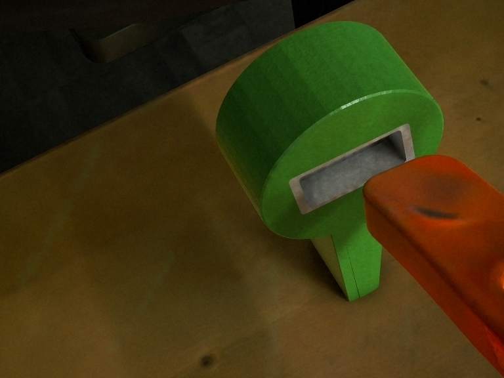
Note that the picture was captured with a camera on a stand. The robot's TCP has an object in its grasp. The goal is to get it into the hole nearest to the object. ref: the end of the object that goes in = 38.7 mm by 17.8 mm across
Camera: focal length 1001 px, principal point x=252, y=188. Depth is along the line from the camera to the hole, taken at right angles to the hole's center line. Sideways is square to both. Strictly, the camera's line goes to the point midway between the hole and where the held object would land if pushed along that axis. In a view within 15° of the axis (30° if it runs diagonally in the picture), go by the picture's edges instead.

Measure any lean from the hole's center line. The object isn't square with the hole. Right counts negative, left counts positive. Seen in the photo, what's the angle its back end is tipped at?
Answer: -8°
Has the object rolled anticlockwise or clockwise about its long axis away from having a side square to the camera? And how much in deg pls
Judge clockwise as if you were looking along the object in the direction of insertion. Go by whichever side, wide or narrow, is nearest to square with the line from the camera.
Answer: 35° clockwise
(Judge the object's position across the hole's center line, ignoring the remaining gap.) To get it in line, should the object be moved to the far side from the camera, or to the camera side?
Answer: To the far side from the camera, 3.5 mm.
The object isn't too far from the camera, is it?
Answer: No, it isn't.
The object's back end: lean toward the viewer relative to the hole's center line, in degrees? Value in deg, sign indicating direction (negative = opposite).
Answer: 11
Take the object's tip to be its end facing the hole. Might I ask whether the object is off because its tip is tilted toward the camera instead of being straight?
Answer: No
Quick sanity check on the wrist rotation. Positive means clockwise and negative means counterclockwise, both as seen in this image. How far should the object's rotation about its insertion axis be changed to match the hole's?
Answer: -10°
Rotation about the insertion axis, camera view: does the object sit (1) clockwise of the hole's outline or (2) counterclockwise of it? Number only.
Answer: 1
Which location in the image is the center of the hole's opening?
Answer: x=354, y=169
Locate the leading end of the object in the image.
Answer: x=398, y=182
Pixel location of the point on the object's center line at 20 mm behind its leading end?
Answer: x=434, y=216
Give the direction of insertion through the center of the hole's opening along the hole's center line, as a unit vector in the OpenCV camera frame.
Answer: [-0.43, -0.71, 0.55]
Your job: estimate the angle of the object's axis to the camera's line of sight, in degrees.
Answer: 50
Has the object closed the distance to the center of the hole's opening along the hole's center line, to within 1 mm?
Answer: No
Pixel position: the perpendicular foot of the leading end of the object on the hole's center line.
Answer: x=377, y=203
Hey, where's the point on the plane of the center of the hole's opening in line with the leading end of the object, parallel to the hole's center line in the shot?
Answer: x=374, y=149
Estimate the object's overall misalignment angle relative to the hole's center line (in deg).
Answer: 14
